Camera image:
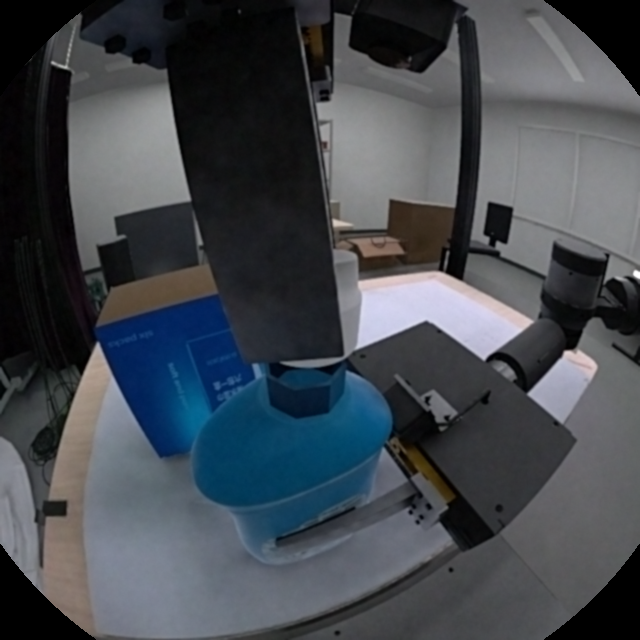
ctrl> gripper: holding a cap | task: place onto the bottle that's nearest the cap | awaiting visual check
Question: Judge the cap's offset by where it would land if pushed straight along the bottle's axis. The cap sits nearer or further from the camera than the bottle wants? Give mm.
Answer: Further, 7.2 mm.

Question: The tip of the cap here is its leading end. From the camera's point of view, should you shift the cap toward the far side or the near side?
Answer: The near side

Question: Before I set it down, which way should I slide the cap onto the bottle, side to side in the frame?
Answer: Left

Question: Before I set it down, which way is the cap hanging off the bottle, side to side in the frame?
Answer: Right

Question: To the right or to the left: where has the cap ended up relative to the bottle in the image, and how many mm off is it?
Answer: To the right, 1.9 mm
